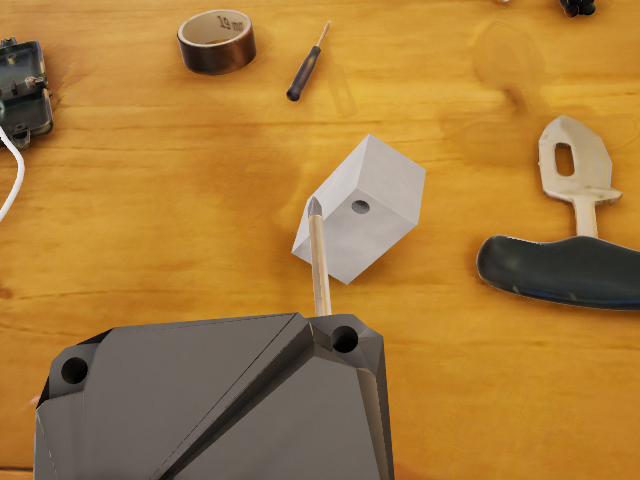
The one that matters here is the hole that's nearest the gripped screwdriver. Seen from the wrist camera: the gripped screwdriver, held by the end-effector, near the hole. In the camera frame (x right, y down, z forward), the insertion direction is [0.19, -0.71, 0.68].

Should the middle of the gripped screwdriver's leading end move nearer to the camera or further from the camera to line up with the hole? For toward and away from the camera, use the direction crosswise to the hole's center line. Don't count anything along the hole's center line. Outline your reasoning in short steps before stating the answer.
Leading end at (313, 196), hole at (360, 207)
Gap along the axis ≈ 3.3 mm
Pushed straight in, it lands at (315, 190)
Its miss has a component of 4.9 px nearer to the camera
Scale that way ≈ 2.07 px/mm
Offset = 4.9 / 2.07 = 2.4 mm
Answer: further
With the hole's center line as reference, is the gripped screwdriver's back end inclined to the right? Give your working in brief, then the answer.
Leading end at (313, 196)
30 mm back along its center line: (319, 268)
If it were straight, that would be at (294, 259)
The difference has a component of 26.1 px to the right
At about 3.12 px/mm, that's 26.1 / 3.12 = 8.4 mm
Its back end leans asin(8.4 / 30) = 16° that way, so its leading end points to the left
Answer: yes
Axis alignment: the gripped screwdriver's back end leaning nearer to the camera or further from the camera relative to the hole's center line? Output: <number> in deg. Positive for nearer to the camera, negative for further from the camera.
-5
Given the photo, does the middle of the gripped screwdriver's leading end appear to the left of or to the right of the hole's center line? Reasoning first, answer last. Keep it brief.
Leading end at (313, 196), hole at (360, 207)
Gap along the axis ≈ 3.3 mm
Pushed straight in, it lands at (315, 190)
Its miss has a component of 48.0 px to the left
Scale that way ≈ 2.85 px/mm
Offset = 48.0 / 2.85 = 16.8 mm
Answer: left
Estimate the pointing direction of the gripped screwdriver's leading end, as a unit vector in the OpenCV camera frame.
[-0.07, -0.80, 0.59]
